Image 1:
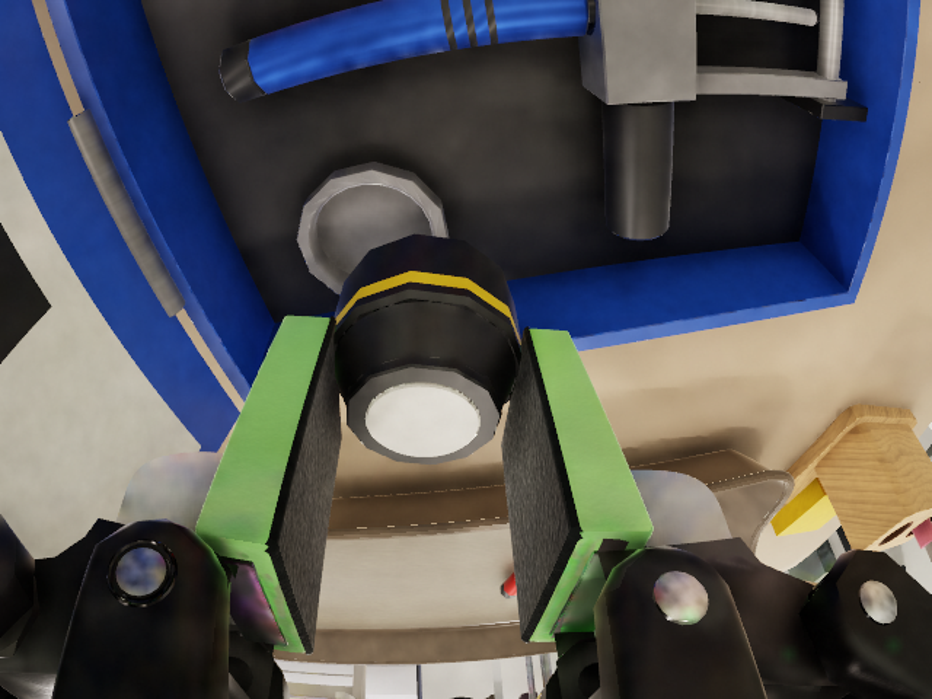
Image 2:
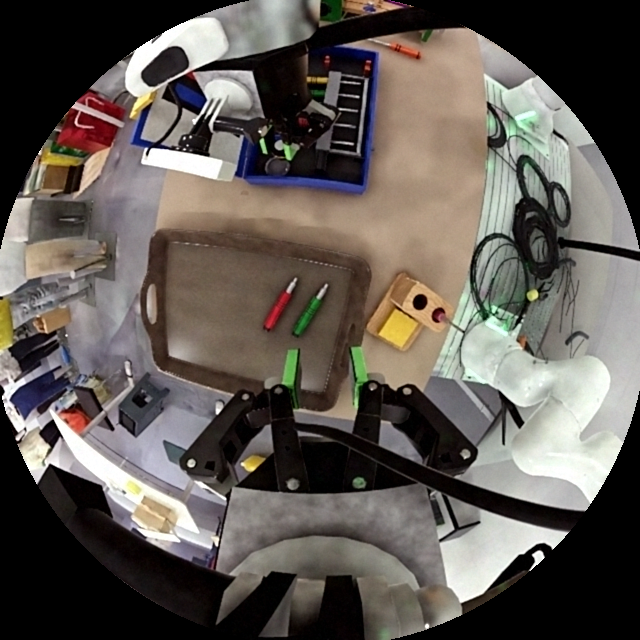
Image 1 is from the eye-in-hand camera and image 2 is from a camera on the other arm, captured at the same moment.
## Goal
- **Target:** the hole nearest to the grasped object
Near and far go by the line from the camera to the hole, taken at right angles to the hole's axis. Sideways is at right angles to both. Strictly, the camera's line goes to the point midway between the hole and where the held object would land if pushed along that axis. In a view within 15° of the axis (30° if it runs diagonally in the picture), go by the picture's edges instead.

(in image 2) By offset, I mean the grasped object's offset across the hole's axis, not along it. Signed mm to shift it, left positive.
18 mm
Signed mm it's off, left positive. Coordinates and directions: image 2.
-18 mm
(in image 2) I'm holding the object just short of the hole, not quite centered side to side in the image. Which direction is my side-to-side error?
Rightward.
